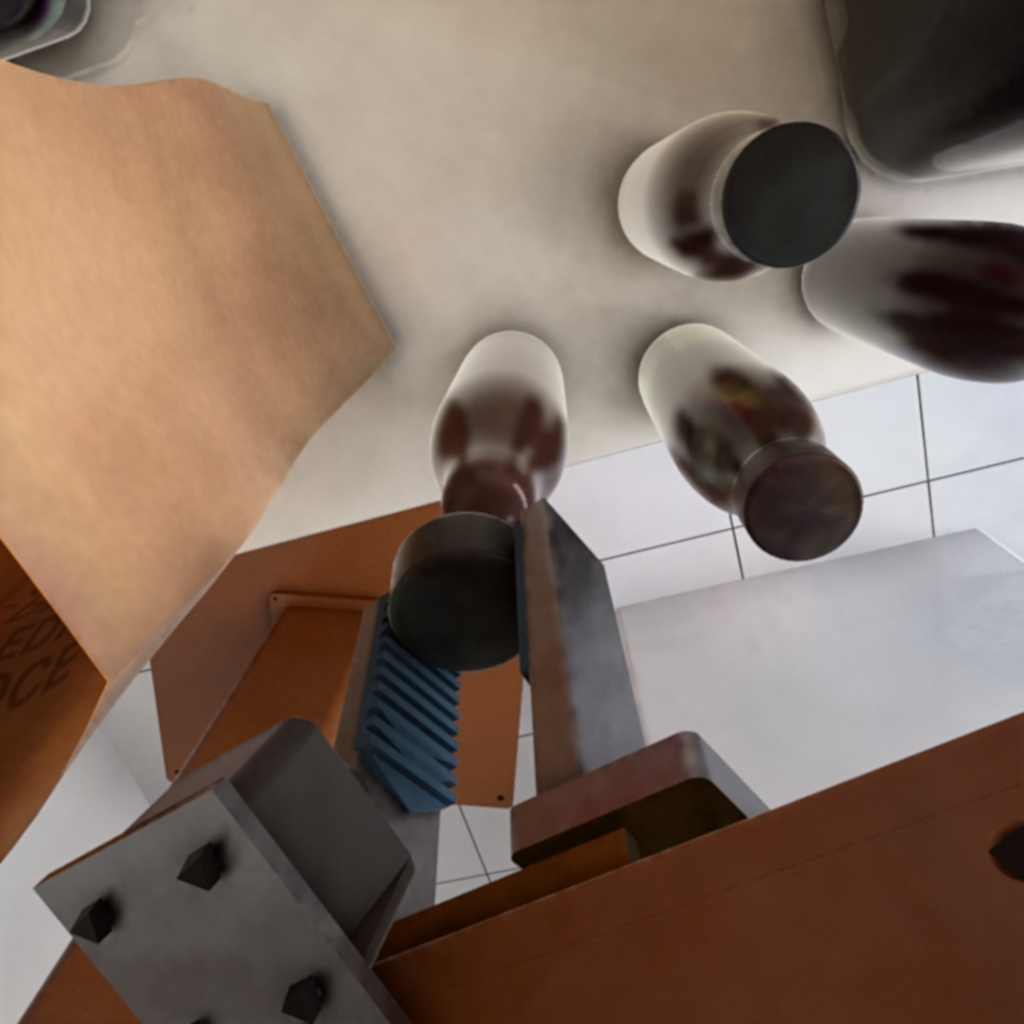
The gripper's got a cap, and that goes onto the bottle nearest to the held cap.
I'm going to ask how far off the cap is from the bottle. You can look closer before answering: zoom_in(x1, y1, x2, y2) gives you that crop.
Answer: zoom_in(350, 430, 640, 720)
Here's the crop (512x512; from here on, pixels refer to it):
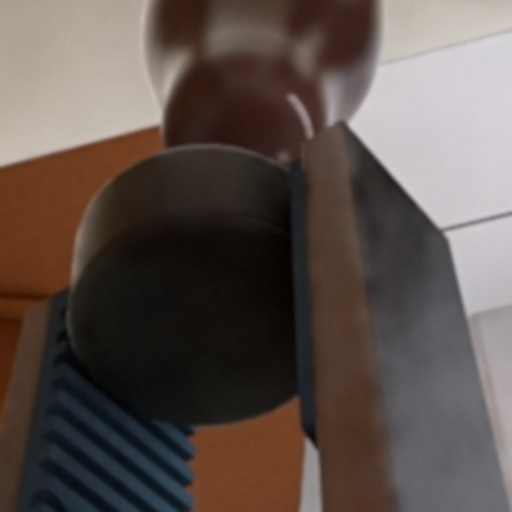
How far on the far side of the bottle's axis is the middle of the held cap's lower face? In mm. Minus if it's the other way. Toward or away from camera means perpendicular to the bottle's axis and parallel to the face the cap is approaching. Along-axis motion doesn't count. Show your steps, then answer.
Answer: Leading end at (204, 251), bottle at (240, 148)
Gap along the axis ≈ 44.9 mm
Pushed straight on, it lands at (233, 121)
Its miss has a component of 24.6 px to the near side
Scale that way ≈ 5.98 px/mm
Offset = 24.6 / 5.98 = 4.1 mm
Answer: -4.1
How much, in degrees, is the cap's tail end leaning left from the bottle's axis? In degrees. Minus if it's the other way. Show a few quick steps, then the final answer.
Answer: Leading end at (204, 251)
10 mm back along its center line: (206, 301)
If it were straight, that would be at (196, 289)
The difference has a component of 12.2 px right
At about 8.57 px/mm, that's 12.2 / 8.57 = 1.4 mm
Its tail end leans asin(1.4 / 10) = 8° that way, so its leading end points left
Answer: -8
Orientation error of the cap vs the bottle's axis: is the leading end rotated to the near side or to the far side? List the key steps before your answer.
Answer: If it were straight, the cap would be seen about 27° from end-on
It's seen about 36° from end-on
Its tail end leans 36 - 27 = 9° to the far side, so its leading end points to the near side
Answer: near side
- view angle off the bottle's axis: 23°
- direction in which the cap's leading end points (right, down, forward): [-0.07, -0.52, 0.85]
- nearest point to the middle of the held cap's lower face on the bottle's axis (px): (214, 283)
